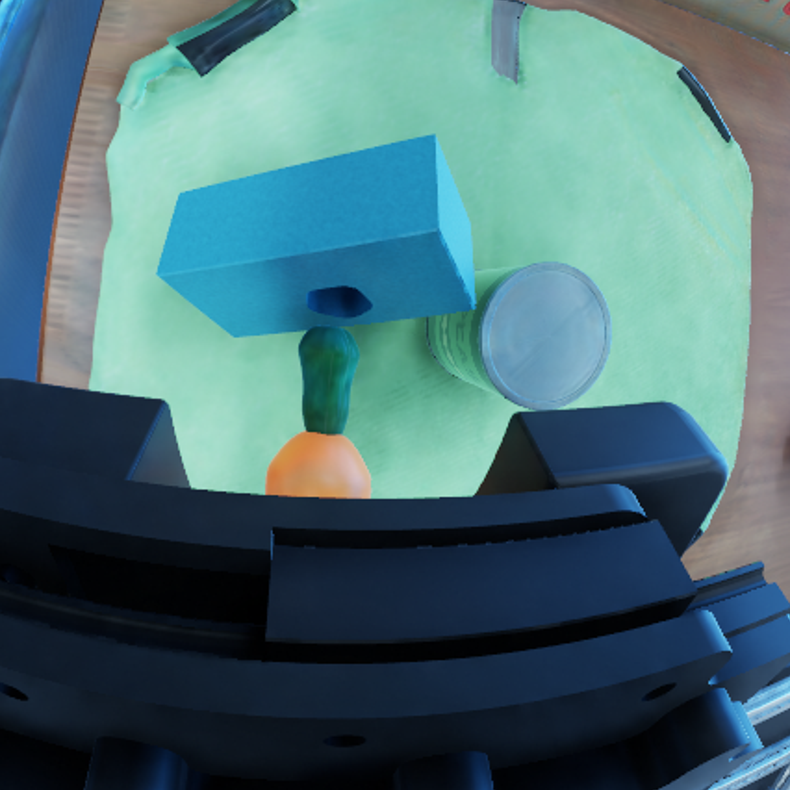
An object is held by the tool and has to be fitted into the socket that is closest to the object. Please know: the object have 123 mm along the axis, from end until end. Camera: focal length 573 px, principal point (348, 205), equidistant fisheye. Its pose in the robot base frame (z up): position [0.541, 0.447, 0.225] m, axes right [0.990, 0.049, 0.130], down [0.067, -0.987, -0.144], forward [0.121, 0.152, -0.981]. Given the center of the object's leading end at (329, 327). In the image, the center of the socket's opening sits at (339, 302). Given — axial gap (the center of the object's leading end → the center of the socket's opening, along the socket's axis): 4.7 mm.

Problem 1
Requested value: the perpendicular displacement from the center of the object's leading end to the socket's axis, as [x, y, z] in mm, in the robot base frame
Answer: [1.5, 3.0, 5.8]

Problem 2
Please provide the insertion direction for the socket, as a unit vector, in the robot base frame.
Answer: [0.08, 0.88, -0.47]

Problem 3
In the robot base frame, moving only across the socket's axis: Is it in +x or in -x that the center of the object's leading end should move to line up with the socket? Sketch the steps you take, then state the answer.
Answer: Move right ≈ 2.0 mm, along [0.99, -0.04, 0.11]
Move away from the camera ≈ -6.4 mm, along [0.08, -0.47, -0.88]
x: 2.0 × 0.99 + -6.4 × 0.08 = 1.5 mm
Answer: +x

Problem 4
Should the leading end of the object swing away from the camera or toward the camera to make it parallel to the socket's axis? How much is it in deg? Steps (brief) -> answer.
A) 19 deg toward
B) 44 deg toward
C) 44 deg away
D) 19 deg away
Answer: If it were straight, the object would be seen about 65° from end-on
It's seen about 84° from end-on
Its back end leans 84 - 65 = 19° away from the camera, so its leading end points toward the camera
Answer: D

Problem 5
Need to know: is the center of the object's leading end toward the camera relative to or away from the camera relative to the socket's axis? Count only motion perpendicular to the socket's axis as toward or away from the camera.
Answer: Away

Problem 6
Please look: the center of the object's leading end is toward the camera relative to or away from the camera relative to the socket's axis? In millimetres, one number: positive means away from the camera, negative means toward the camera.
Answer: 6.4

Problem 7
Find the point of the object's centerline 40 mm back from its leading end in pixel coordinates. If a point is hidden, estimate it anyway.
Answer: (320, 467)

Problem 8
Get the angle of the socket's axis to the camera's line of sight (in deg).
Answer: 63 deg

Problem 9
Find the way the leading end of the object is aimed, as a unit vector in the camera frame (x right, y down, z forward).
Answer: [0.06, -0.95, 0.32]

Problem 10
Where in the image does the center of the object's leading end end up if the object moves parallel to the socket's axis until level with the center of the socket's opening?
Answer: (331, 312)
